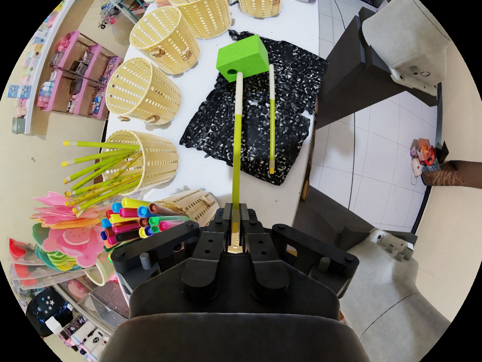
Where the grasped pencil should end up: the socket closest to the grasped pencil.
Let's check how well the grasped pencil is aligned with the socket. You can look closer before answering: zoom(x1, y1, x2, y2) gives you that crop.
zoom(190, 30, 290, 130)
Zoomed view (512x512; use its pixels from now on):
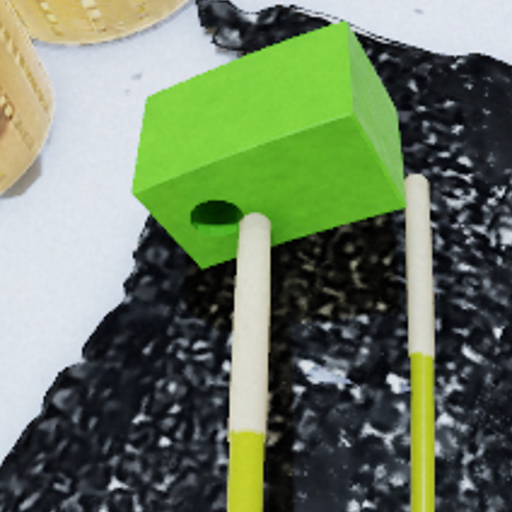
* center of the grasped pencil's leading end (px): x=255, y=220
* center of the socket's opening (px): x=216, y=218
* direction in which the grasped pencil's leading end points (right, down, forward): [0.02, -0.98, 0.18]
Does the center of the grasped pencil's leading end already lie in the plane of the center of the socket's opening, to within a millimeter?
yes
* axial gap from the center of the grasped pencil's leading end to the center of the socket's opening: 0.5 mm
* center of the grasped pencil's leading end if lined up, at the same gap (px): x=216, y=219
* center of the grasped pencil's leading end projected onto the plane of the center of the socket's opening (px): x=255, y=219
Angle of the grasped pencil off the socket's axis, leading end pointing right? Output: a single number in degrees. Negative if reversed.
0
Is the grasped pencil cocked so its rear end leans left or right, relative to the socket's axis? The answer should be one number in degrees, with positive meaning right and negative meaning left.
0
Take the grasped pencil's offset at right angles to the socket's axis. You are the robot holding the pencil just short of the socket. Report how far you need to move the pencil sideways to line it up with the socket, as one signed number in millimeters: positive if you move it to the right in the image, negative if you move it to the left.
-9.0 mm
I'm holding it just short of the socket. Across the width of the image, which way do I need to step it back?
To the left.
